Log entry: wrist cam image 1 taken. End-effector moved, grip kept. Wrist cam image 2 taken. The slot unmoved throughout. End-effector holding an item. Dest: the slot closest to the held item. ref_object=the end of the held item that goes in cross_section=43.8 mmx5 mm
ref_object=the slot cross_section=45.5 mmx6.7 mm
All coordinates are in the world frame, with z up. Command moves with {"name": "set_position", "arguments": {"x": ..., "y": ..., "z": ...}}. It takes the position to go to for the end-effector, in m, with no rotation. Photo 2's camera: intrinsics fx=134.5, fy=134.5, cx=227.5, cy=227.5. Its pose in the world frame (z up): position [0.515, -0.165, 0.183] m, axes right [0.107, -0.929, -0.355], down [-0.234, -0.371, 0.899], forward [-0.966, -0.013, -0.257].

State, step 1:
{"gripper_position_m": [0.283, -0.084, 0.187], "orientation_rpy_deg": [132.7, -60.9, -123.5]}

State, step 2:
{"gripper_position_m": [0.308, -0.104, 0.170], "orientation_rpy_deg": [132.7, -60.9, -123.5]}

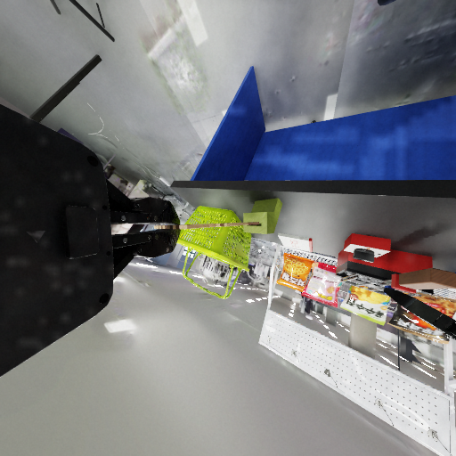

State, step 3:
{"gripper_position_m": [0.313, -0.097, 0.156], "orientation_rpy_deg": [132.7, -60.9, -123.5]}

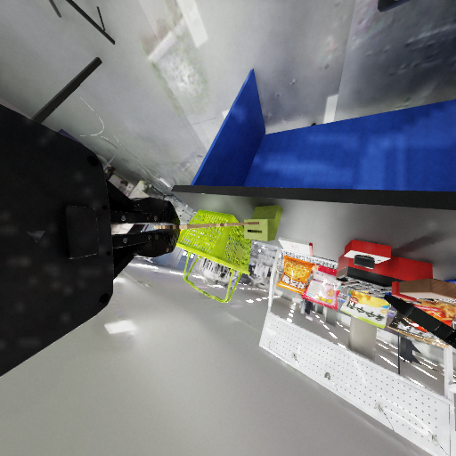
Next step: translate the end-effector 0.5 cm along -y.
{"name": "set_position", "arguments": {"x": 0.313, "y": -0.102, "z": 0.156}}
